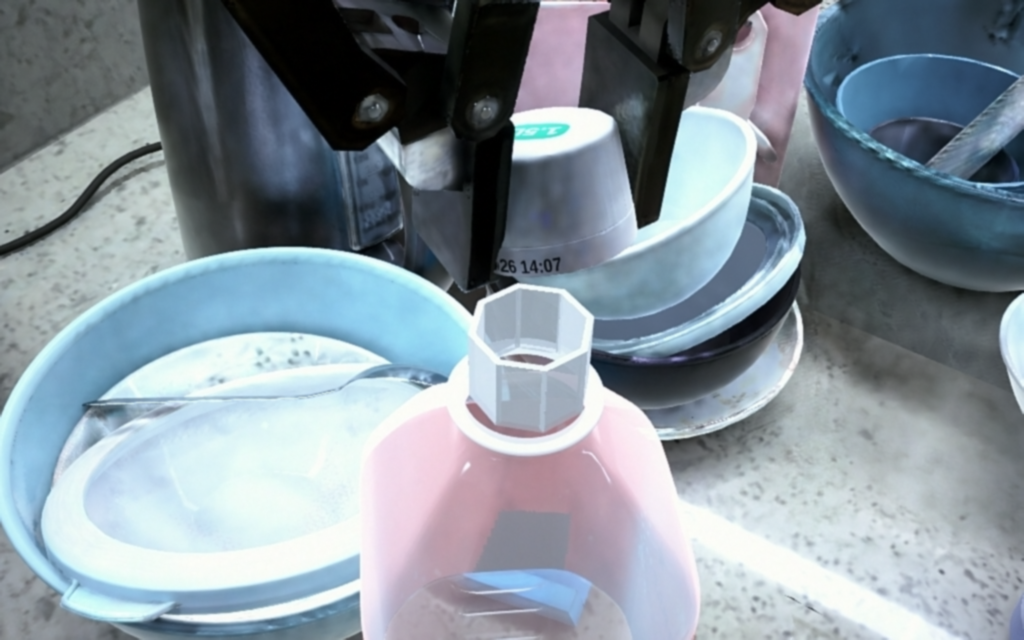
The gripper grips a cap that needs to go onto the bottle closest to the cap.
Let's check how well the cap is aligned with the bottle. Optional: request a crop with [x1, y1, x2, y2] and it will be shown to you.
[380, 70, 750, 440]
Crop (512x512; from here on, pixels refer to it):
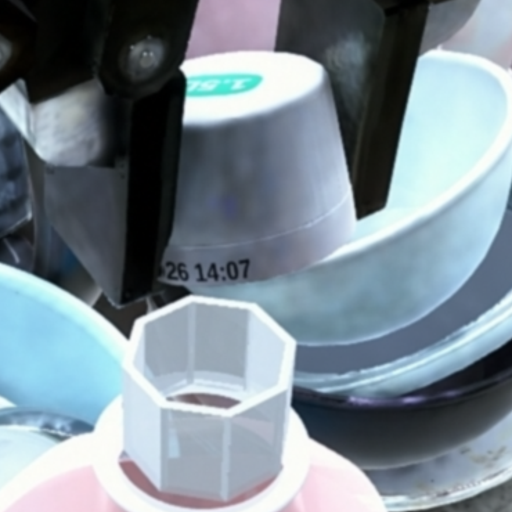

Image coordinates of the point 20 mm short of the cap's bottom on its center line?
x=217, y=98

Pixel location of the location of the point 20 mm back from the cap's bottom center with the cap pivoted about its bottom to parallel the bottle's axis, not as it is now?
x=247, y=117

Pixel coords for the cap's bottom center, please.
x=240, y=238

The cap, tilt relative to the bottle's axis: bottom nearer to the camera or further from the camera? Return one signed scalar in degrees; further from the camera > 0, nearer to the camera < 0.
-17.1

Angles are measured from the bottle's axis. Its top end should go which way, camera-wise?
Toward the camera.

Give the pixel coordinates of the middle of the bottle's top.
x=209, y=353

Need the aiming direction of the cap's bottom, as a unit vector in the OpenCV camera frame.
[0.16, 0.89, 0.44]

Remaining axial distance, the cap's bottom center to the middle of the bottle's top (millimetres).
19.7 mm

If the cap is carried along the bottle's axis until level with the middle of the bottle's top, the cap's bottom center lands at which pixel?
x=234, y=343

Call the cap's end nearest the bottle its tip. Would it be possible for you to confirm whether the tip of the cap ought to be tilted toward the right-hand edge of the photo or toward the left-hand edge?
It ought to be tilted toward the left-hand edge.

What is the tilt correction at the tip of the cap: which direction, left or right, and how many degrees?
Left, 11.2°

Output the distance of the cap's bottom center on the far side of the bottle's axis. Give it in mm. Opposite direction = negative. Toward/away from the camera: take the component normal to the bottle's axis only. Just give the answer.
2.3

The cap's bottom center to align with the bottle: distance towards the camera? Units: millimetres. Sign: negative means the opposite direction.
2.3

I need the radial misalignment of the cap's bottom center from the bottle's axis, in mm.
4.2 mm
